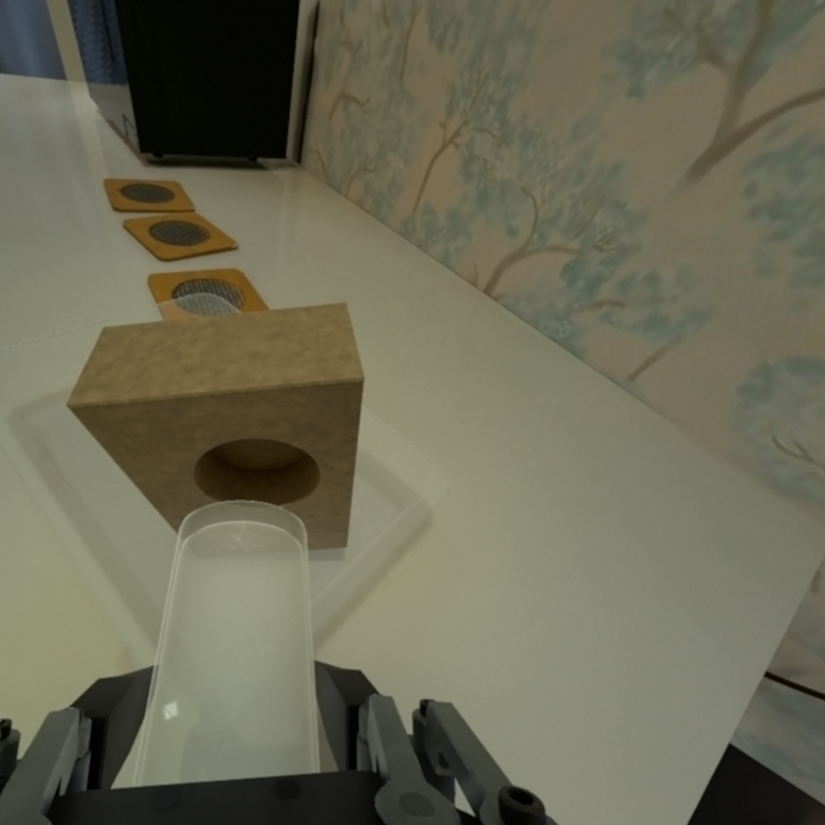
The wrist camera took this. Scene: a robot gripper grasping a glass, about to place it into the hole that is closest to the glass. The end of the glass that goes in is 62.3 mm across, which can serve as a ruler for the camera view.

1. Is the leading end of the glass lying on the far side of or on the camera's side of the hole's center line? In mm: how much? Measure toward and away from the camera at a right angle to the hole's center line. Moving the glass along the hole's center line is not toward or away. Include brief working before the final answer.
Leading end at [244, 529], hole at [258, 479]
Gap along the axis ≈ 24.9 mm
Pushed straight in, it lands at [246, 487]
Its miss has a component of 8.6 px away from the camera
Scale that way ≈ 1.02 px/mm
Offset = 8.6 / 1.02 = 8.4 mm
=> 8.4 mm to the far side
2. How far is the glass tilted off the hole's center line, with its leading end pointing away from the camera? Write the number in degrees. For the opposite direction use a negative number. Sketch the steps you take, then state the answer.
If it were straight, the glass would be seen about 64° from end-on
It's seen about 63° from end-on
Its tail end leans 64 - 63 = 1° towards the camera, so its leading end points away from the camera
=> 1
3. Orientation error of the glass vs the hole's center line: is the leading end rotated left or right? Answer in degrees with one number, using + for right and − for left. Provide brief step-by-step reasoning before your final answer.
Leading end at [244, 529]
50 mm back along its center line: [238, 636]
If it were straight, that would be at [239, 636]
The difference has a component of 1.5 px left
At about 2.39 px/mm, that's 1.5 / 2.39 = 0.6 mm
Its tail end leans asin(0.6 / 50) = 1° that way, so its leading end points right
=> 1
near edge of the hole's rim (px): [260, 438]
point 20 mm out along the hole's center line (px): [257, 512]
